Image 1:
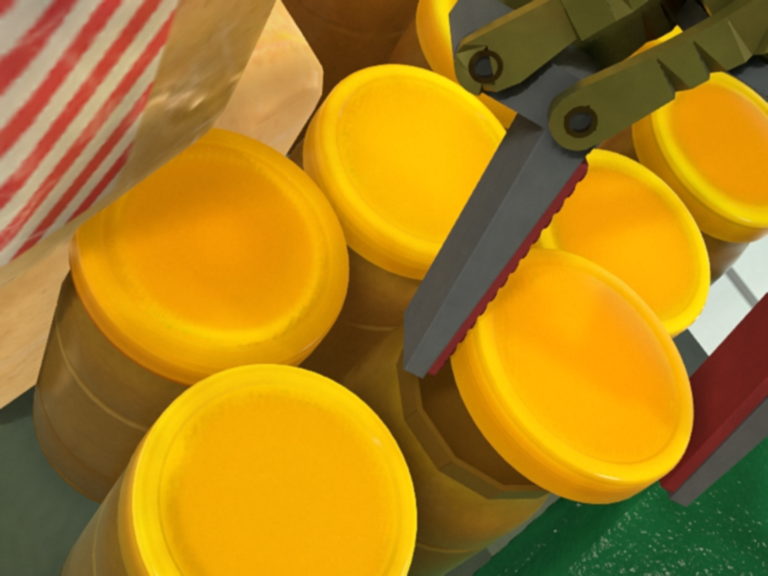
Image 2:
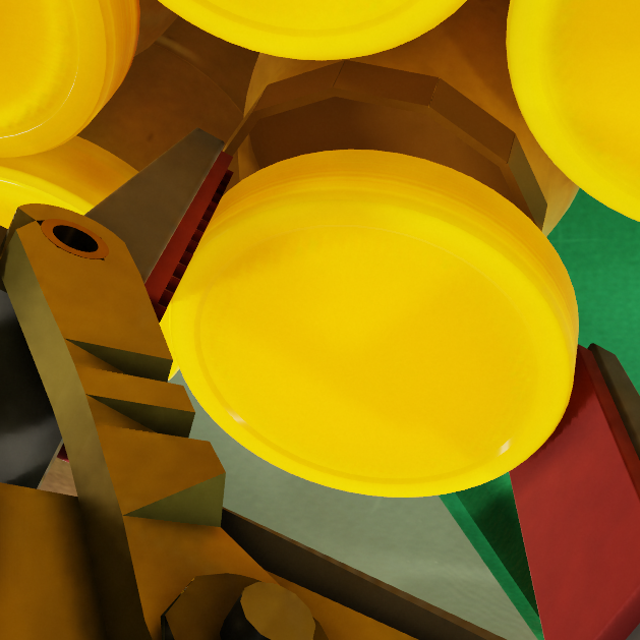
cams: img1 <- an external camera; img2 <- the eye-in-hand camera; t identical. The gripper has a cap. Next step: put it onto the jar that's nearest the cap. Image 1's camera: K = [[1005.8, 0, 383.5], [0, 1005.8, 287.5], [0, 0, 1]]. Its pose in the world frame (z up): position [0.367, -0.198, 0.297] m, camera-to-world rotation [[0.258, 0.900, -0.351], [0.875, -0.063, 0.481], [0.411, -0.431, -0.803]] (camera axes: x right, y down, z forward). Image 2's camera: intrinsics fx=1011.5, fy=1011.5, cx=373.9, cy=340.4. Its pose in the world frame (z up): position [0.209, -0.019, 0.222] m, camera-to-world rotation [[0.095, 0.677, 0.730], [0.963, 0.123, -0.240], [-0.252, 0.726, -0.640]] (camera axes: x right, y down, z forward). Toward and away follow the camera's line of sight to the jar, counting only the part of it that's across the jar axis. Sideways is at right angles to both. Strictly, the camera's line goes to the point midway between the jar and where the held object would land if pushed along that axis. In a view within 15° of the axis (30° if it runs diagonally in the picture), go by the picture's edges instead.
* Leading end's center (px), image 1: (562, 378)
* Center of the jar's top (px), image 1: (509, 384)
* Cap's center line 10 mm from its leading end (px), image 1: (589, 358)
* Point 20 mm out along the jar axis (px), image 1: (555, 352)
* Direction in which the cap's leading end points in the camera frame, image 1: [-0.46, 0.52, 0.72]
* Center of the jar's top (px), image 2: (371, 233)
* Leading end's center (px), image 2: (377, 321)
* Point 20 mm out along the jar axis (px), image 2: (335, 325)
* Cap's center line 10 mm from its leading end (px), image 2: (365, 367)
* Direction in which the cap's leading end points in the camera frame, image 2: [0.17, -0.67, 0.73]
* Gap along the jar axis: 1.40 cm
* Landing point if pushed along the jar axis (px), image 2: (399, 257)
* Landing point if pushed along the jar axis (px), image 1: (529, 400)
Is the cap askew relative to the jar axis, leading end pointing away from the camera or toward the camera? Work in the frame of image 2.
Away
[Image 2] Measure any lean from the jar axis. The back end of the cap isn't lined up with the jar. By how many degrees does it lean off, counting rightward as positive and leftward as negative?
+3°
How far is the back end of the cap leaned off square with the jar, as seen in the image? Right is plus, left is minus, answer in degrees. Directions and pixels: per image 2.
3°
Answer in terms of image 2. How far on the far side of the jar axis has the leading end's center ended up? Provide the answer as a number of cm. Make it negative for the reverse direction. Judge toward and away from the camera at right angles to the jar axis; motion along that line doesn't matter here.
0.28
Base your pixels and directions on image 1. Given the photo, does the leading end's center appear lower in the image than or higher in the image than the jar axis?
Lower
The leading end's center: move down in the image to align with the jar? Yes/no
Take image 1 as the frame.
No
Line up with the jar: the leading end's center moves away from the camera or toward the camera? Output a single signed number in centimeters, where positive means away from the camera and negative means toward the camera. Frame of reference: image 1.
-0.23
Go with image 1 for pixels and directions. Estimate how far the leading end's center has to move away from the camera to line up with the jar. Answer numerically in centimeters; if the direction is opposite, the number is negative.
-0.23
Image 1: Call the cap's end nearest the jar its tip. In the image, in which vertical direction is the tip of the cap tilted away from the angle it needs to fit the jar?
Down
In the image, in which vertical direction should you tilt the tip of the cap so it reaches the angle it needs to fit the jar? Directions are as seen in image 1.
Up
